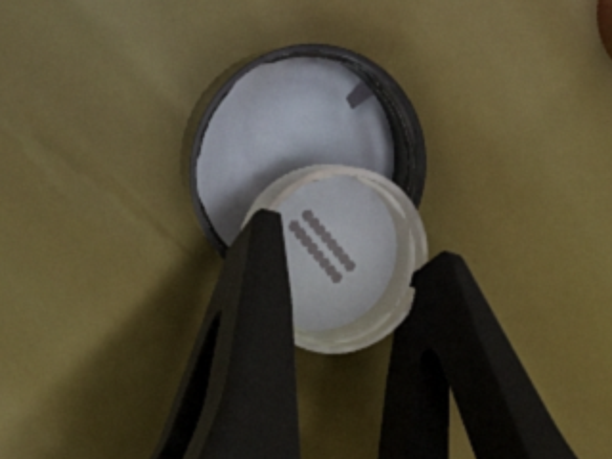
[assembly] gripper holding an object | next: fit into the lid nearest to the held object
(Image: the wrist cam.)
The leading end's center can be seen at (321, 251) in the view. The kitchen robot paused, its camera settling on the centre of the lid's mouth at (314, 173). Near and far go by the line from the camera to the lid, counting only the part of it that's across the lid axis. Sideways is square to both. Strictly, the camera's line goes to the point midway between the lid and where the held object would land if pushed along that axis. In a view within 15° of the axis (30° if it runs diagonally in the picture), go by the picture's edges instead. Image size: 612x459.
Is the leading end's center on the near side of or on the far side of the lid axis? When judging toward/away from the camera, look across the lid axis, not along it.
Far side
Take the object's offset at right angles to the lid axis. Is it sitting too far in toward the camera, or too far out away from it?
Too far out away from it
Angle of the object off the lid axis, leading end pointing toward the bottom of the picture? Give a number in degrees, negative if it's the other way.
+4
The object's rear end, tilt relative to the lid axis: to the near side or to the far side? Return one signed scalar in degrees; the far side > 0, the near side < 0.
-3
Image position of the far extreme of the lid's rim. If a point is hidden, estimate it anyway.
(403, 230)
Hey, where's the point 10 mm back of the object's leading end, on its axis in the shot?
(340, 261)
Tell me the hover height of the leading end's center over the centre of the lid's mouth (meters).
0.0036
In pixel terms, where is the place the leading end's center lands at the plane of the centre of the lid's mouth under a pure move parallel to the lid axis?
(314, 246)
